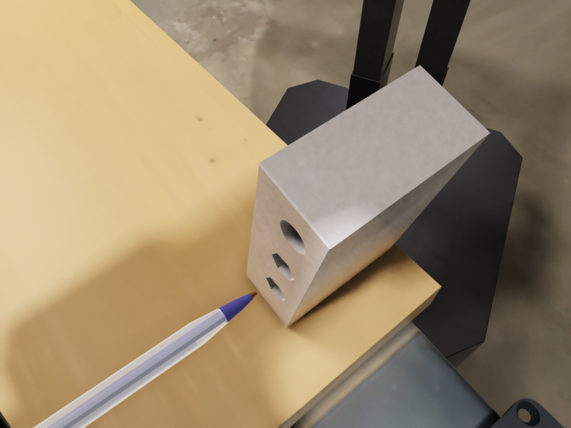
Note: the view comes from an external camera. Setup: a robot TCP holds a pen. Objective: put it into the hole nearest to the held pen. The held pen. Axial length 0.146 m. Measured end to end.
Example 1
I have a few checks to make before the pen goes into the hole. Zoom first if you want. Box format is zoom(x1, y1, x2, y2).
zoom(150, 210, 300, 360)
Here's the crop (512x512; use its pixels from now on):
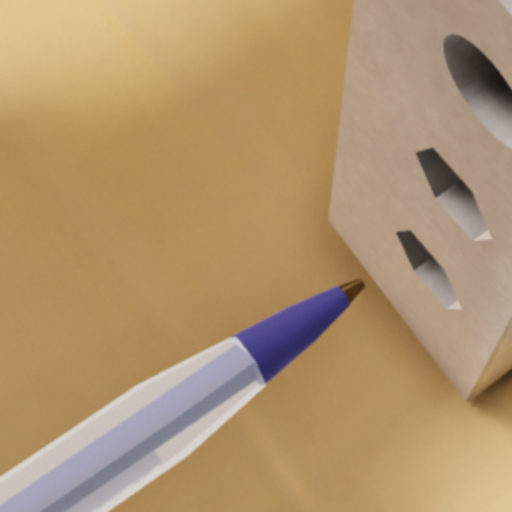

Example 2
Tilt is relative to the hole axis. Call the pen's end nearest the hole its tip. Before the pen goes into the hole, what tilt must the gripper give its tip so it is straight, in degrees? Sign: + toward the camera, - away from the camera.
+4°

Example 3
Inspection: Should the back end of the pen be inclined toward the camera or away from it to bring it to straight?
The back end should be inclined 4° away from the camera.

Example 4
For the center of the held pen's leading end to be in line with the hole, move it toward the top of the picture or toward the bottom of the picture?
Up

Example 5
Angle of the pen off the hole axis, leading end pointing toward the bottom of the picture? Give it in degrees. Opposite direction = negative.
1

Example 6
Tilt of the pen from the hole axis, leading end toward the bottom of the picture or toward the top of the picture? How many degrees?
Down, 1°

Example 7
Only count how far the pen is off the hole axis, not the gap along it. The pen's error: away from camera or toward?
Away from the camera.

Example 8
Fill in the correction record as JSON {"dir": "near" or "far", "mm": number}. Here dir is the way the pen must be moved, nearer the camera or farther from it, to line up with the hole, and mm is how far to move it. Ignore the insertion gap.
{"dir": "near", "mm": 4.5}

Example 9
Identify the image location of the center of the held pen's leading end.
(363, 281)

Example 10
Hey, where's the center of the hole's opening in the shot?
(453, 195)

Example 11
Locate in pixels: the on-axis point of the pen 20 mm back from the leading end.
(181, 406)

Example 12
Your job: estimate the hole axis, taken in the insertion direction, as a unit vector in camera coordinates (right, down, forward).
[0.78, -0.52, 0.33]

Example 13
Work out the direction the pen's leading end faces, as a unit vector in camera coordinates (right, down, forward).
[0.78, -0.48, 0.40]

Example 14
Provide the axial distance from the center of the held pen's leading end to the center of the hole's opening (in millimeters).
10.6 mm

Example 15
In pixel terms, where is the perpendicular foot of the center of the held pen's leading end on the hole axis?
(361, 260)

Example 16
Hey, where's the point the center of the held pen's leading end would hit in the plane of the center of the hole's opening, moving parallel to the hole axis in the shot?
(453, 217)
